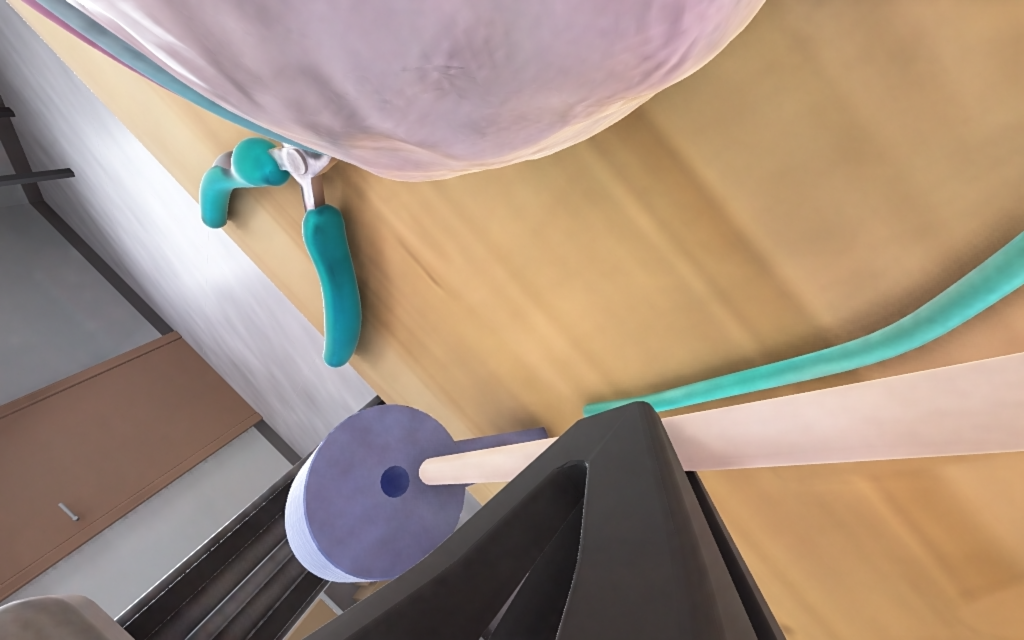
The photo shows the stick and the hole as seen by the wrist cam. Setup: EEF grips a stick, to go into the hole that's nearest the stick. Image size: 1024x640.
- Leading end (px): (426, 471)
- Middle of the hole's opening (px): (395, 481)
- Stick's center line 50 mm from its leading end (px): (524, 459)
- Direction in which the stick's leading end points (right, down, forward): [-0.60, 0.36, 0.71]
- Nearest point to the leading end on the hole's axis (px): (406, 475)
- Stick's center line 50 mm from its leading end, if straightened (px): (515, 424)
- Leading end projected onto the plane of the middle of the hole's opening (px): (414, 478)
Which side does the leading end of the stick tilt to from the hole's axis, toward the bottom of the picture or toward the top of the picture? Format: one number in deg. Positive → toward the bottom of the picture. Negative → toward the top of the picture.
-9
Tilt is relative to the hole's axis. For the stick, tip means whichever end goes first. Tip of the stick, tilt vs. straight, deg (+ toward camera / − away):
-2°
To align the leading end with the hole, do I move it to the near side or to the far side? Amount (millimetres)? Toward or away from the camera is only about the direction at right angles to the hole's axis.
Near side, 6 mm
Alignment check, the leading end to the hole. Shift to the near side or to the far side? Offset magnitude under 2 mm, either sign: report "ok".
Near side
